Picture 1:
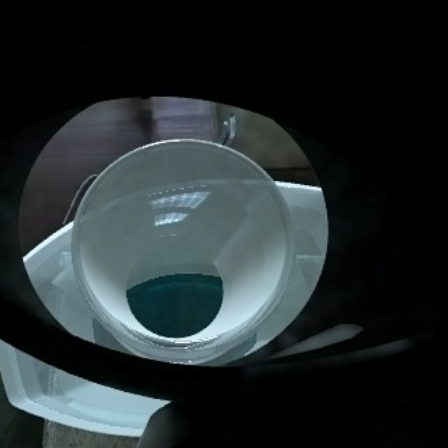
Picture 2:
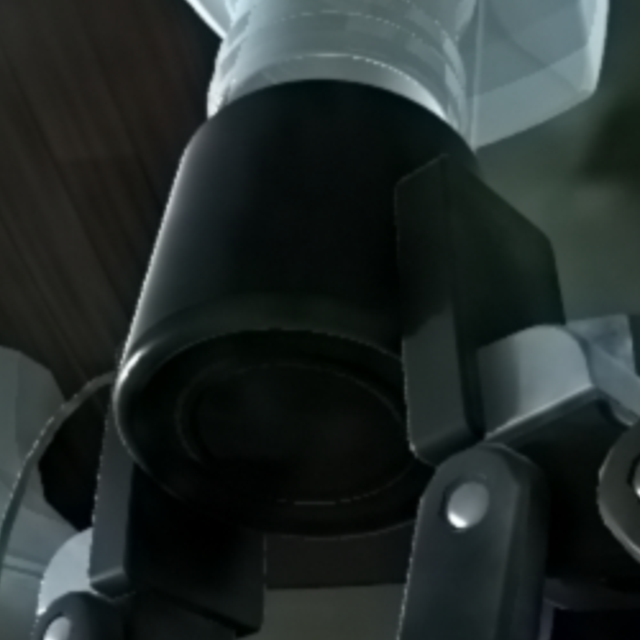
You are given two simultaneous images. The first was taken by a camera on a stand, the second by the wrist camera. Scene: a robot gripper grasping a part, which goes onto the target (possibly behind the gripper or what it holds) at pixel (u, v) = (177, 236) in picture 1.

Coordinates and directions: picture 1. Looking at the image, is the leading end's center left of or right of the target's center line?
left
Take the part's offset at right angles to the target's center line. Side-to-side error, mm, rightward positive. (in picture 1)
-2 mm
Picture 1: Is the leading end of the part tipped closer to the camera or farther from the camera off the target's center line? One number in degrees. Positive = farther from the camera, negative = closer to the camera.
-0.6
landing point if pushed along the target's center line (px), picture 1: (166, 235)
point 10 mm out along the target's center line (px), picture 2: (329, 197)
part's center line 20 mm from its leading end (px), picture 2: (317, 309)
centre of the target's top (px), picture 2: (334, 146)
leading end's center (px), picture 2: (332, 202)
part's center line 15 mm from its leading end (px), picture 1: (175, 150)
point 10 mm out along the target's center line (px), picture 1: (178, 211)
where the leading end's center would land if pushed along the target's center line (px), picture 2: (336, 155)
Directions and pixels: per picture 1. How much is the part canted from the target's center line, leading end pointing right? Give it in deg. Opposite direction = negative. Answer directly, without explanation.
-4.2
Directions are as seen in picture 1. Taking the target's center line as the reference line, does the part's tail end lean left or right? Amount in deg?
4.2° right
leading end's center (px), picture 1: (165, 213)
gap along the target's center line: 9 mm
